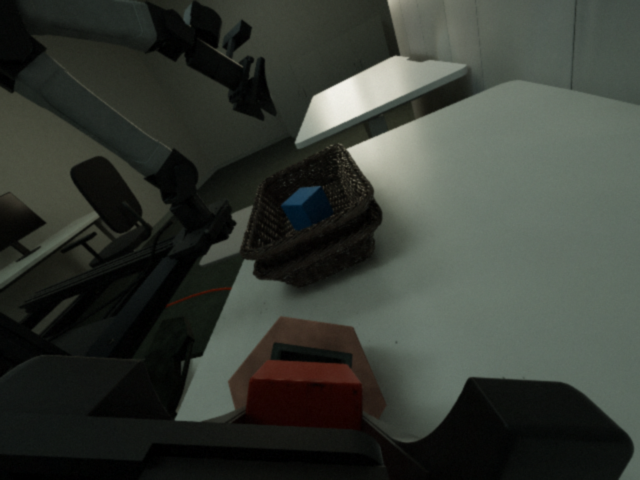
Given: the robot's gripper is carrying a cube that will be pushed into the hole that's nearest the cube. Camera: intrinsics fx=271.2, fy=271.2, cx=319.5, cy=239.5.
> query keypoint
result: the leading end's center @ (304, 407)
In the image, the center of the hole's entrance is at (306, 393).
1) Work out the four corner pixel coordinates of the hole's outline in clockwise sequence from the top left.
(278, 349), (345, 359), (338, 441), (264, 430)

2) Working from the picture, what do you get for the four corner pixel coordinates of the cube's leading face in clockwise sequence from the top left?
(266, 359), (348, 363), (345, 460), (257, 456)

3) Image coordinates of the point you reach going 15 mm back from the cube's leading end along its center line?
(304, 417)

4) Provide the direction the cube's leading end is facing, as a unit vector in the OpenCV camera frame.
[-0.03, 0.26, 0.96]

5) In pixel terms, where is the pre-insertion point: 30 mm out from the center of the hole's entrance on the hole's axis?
(306, 401)

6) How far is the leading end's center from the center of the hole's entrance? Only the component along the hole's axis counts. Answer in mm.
Can't tell exactly when looking along the axis: probably 25 to 48 mm. A side view would settle it.

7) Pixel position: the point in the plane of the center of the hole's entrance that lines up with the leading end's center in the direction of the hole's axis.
(305, 397)

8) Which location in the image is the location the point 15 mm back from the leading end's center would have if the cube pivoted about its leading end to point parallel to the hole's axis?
(304, 413)

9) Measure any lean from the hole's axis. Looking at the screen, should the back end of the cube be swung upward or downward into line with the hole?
upward

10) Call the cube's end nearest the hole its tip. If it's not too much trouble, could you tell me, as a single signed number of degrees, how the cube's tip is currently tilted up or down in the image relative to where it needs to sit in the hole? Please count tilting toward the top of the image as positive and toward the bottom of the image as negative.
+6°

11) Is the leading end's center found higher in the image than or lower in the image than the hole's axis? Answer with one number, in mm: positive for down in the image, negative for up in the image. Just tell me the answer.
2.3

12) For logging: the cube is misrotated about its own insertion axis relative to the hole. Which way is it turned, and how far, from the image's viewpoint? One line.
counterclockwise 5 degrees

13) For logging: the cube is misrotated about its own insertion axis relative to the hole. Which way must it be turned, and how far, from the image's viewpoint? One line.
clockwise 5 degrees
